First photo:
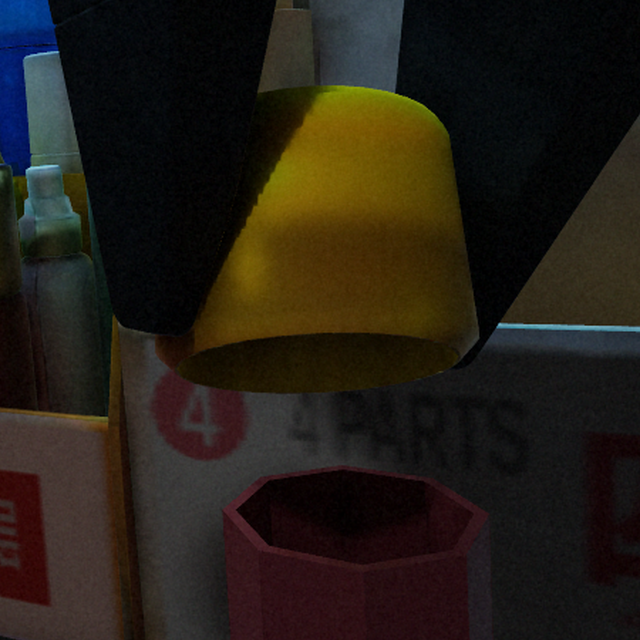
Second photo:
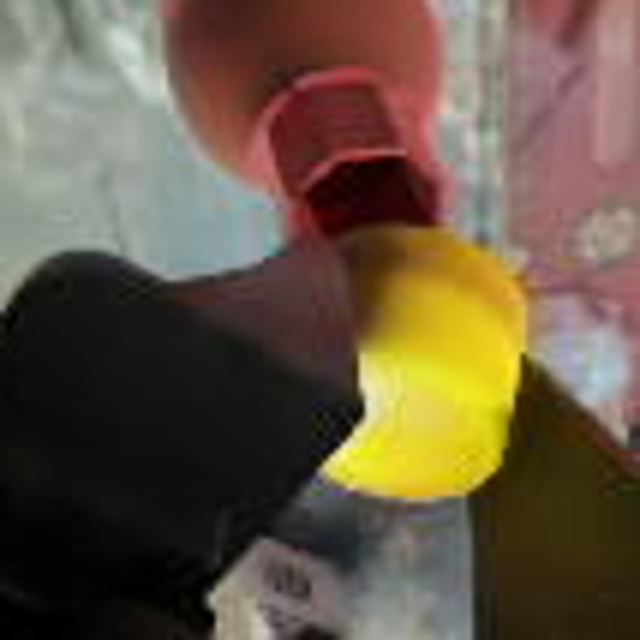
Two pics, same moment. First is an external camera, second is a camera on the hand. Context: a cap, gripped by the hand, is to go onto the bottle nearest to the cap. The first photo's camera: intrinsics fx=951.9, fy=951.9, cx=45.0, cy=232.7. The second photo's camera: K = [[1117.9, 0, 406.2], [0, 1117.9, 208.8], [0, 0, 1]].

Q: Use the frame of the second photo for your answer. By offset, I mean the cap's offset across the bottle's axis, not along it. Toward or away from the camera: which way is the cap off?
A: Away from the camera
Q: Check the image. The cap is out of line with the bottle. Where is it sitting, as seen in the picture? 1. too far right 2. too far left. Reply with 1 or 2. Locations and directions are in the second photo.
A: 1
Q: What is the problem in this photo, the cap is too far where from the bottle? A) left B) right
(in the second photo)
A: B
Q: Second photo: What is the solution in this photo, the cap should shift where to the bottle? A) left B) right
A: A
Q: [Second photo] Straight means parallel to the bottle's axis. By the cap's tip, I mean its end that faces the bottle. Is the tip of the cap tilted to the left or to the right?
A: The tip is tilted to the right.
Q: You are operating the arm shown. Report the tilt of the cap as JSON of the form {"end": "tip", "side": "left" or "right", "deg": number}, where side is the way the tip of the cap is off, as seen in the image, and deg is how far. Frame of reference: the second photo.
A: {"end": "tip", "side": "right", "deg": 28}
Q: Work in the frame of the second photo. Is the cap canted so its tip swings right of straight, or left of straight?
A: Right
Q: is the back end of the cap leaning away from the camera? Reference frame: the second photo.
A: yes
